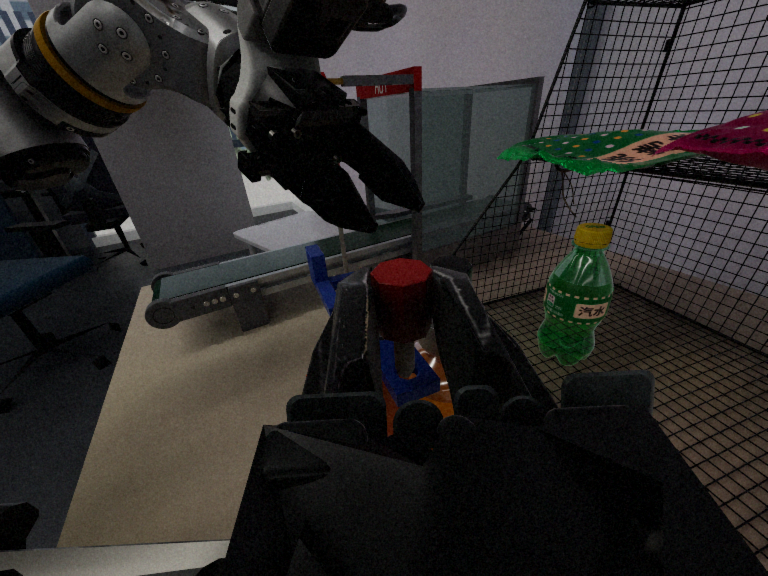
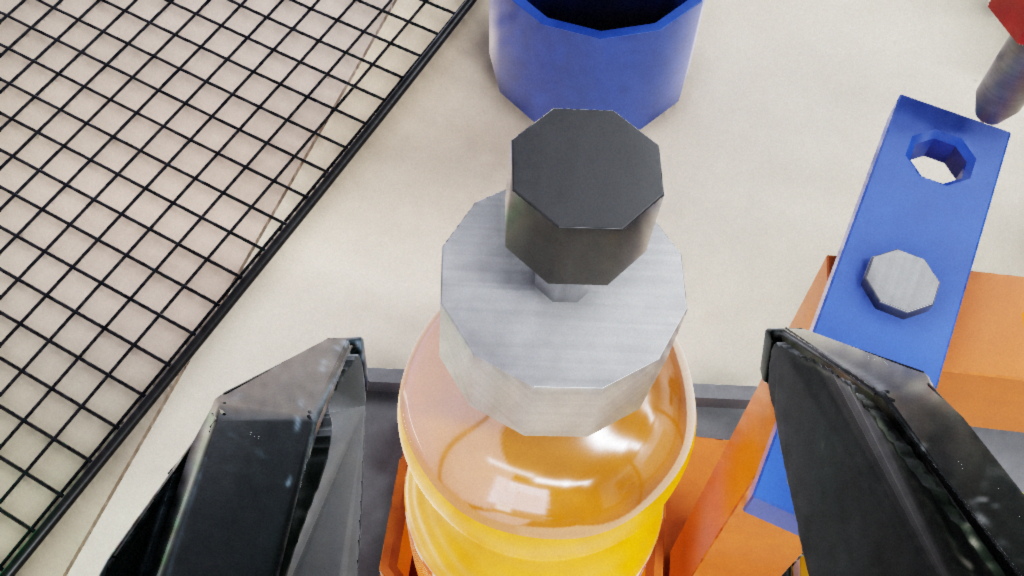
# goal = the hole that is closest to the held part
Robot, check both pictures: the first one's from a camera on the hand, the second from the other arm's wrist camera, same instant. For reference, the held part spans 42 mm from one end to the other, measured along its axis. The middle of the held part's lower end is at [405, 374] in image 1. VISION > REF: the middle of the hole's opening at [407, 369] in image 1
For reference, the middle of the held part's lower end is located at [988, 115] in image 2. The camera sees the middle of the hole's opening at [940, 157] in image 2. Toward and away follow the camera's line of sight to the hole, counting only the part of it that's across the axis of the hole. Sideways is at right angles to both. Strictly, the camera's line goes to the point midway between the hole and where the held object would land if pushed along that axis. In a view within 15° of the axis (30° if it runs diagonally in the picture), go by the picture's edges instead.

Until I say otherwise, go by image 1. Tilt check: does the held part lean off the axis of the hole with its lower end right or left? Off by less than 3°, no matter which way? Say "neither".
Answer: neither
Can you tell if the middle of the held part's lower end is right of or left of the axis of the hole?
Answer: left
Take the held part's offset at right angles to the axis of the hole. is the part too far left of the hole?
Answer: yes
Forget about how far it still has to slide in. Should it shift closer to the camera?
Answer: No
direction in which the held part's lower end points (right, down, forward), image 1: [0.06, 0.86, 0.50]
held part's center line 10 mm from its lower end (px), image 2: [1017, 70]
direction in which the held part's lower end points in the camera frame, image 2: [-0.02, 0.51, 0.86]
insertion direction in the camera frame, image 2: [-0.02, 0.50, 0.87]
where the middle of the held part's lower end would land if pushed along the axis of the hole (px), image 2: [974, 136]
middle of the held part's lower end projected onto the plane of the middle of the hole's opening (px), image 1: [405, 384]
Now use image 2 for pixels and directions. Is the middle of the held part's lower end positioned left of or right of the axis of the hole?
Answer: right
